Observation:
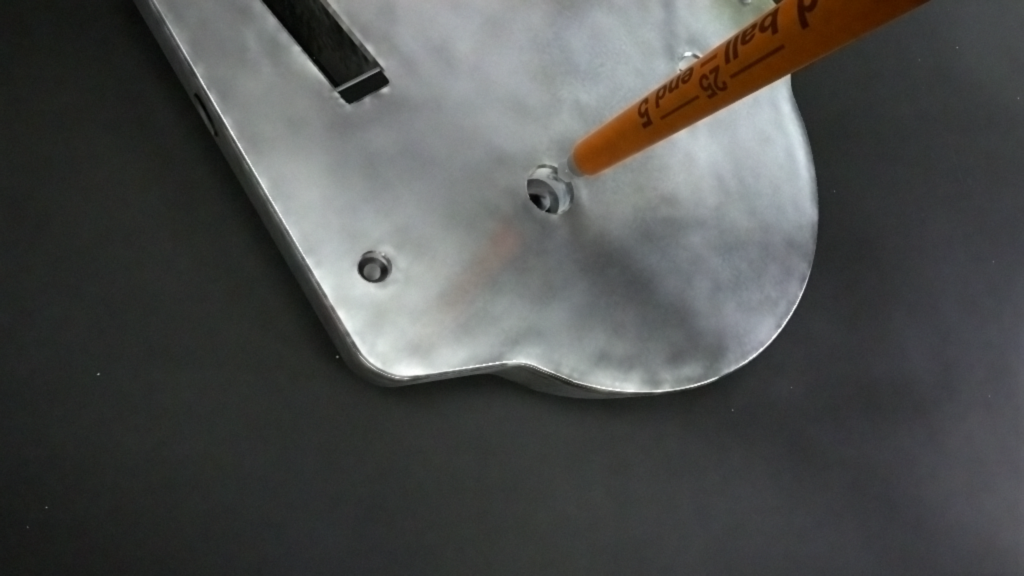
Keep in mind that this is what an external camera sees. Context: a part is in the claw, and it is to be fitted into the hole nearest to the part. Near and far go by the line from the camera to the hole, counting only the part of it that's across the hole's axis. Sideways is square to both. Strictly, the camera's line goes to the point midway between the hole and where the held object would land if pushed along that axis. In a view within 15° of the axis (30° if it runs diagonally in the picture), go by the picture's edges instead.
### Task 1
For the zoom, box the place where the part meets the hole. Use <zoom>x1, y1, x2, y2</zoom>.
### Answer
<zoom>470, 80, 660, 270</zoom>
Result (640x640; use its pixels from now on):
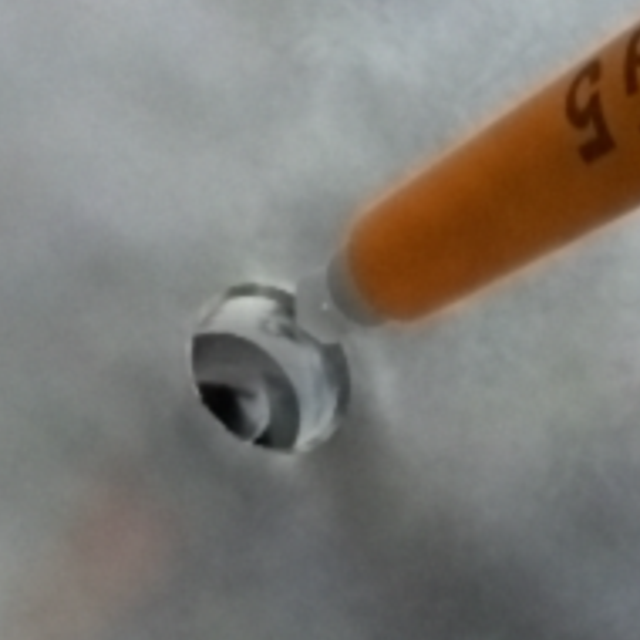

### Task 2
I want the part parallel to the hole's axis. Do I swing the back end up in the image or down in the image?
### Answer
Up

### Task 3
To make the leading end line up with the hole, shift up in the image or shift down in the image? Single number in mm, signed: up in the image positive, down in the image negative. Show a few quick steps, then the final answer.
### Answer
Leading end at [320, 310], hole at [269, 368]
Gap along the axis ≈ 7.8 mm
Pushed straight in, it lands at [267, 358]
Its miss has a component of 8.0 px up in the image
Scale that way ≈ 13.99 px/mm
Offset = 8.0 / 13.99 = 0.6 mm
Answer: -0.6

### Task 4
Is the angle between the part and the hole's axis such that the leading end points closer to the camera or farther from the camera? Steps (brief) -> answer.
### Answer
Leading end at [320, 310]
30 mm back along its center line: [580, 154]
If it were straight, that would be at [598, 52]
The difference has a component of 70.1 px closer to the camera
At about 13.62 px/mm, that's 70.1 / 13.62 = 5.1 mm
Its back end leans asin(5.1 / 30) = 10° that way, so its leading end points farther from the camera
Answer: Farther
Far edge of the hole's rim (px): [318, 323]
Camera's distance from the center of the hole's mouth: 12.3 cm
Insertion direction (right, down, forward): [-0.39, 0.24, 0.89]
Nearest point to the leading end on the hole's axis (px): [322, 320]
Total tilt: 12°
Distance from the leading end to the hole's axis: 0.7 mm
